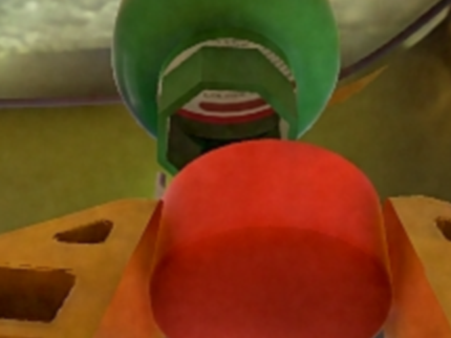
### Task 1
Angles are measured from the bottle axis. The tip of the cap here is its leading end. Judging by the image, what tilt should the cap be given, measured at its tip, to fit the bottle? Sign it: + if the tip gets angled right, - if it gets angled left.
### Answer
-4°
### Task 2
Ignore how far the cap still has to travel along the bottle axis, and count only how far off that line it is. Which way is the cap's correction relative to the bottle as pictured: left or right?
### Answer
Left
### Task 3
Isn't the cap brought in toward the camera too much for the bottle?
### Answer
Yes
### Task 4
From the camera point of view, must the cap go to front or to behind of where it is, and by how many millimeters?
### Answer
To behind, 2.9 mm
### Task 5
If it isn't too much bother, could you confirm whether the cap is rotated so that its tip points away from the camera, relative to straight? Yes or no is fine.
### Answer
No
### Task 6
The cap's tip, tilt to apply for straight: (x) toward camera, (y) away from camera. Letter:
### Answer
y
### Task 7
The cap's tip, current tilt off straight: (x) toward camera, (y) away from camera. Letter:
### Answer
x
